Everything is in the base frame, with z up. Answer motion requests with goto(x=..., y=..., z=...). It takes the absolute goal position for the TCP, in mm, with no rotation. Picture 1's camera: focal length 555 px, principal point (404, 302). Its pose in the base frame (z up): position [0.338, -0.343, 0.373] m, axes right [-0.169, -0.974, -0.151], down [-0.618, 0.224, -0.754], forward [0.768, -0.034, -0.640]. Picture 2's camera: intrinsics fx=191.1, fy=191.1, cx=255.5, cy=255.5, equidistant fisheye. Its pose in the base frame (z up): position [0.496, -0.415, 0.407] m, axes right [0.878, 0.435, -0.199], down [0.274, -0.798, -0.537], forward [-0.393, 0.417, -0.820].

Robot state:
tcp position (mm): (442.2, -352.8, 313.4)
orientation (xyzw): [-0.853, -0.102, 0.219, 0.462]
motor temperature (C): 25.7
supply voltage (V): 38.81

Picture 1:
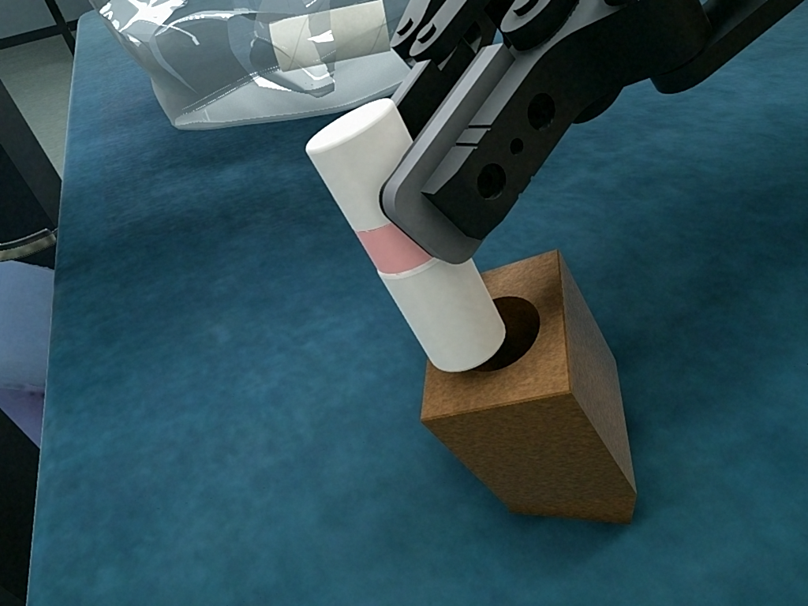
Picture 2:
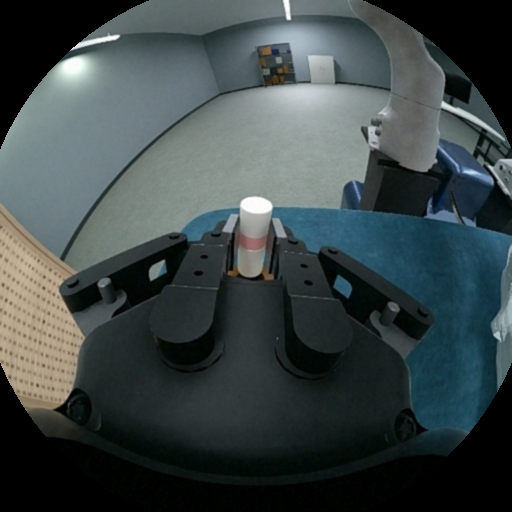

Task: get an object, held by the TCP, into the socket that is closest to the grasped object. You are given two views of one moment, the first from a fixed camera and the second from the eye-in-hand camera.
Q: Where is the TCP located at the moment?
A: (442.2, -352.8, 313.4)
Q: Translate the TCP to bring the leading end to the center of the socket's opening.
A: goto(x=446.0, y=-360.8, z=311.6)
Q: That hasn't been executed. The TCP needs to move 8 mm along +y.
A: goto(x=442.2, y=-344.8, z=313.4)
